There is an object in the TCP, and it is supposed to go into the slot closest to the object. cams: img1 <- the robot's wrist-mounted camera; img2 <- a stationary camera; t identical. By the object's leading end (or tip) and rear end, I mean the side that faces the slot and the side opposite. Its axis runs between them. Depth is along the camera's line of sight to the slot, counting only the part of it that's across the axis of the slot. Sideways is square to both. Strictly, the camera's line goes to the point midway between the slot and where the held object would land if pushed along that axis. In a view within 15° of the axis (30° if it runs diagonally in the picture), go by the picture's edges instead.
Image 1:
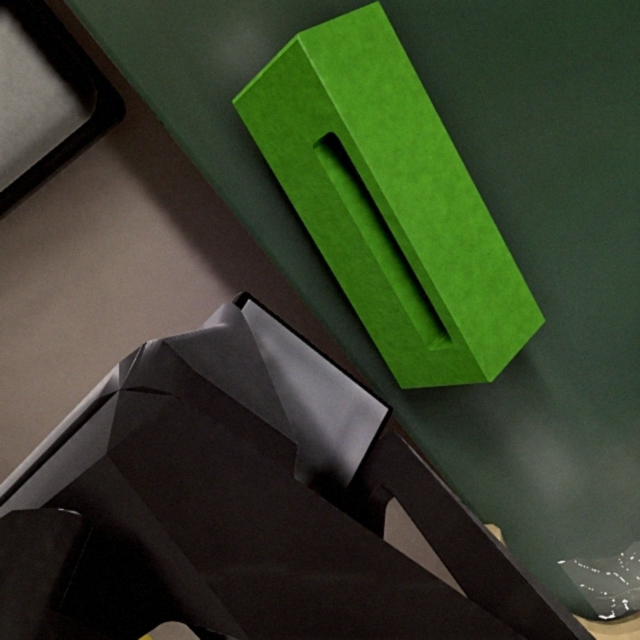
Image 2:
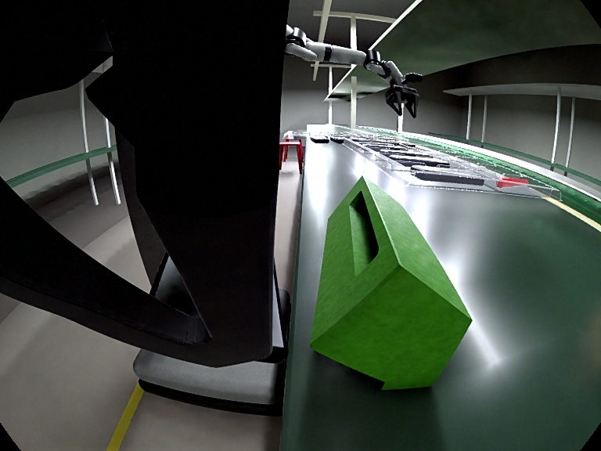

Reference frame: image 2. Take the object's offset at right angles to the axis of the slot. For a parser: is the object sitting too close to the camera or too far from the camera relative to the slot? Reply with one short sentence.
It is too close to the camera.
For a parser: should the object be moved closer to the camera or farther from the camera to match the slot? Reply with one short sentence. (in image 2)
It should be moved farther from the camera.
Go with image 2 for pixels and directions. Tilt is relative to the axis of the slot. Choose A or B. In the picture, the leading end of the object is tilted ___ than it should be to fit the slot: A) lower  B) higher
B
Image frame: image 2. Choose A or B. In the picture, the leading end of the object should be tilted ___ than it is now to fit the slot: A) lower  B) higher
A
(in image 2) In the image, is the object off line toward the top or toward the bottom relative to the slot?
Toward the bottom
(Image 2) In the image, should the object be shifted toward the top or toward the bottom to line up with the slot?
Toward the top
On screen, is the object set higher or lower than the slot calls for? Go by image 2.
lower
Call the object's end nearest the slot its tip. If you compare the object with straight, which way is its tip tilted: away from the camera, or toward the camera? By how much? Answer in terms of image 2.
Away from the camera, 16 degrees
